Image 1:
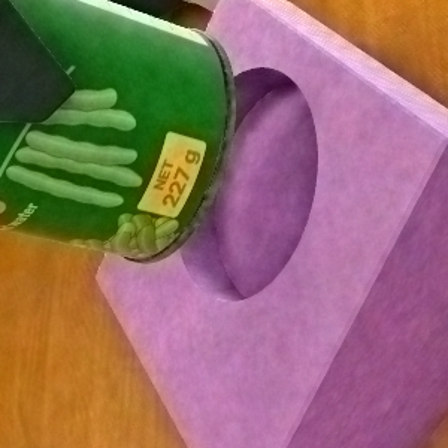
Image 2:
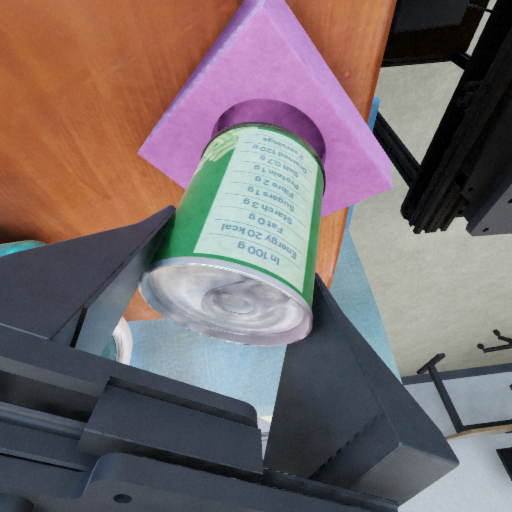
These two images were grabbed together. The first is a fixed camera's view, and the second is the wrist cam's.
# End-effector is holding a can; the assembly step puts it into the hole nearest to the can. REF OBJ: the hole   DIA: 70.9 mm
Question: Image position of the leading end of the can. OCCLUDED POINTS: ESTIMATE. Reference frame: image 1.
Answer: (165, 144)
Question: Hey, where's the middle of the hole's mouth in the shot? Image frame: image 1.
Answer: (239, 181)
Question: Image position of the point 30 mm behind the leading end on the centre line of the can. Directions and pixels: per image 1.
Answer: (73, 118)
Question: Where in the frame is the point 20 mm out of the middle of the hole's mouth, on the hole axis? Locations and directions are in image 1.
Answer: (184, 168)
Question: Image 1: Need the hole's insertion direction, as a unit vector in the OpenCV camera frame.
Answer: [0.84, 0.24, 0.49]
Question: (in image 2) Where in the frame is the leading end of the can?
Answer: (261, 181)
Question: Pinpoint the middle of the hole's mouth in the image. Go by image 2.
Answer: (266, 156)
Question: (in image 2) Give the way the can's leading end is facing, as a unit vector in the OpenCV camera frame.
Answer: [0.20, -0.80, 0.56]
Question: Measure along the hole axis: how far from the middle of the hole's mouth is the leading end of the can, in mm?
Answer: 28 mm
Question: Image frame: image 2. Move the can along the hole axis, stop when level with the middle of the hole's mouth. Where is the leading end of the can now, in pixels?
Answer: (270, 149)
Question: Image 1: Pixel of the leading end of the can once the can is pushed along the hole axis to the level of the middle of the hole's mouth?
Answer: (242, 162)
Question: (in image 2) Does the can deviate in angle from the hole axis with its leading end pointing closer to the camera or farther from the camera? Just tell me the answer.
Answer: Farther
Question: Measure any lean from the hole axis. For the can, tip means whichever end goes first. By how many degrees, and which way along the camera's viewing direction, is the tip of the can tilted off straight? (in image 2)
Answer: 2° away from the camera
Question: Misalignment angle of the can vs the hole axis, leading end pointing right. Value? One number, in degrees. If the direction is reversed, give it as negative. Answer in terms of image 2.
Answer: 1
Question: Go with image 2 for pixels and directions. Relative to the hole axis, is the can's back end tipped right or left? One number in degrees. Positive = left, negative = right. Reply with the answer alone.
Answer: 1
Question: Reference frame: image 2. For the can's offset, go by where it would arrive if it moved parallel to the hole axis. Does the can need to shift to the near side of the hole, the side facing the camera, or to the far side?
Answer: far
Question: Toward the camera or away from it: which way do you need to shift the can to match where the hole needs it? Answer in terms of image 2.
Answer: Away
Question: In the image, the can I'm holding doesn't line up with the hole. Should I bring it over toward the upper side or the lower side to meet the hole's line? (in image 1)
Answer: lower
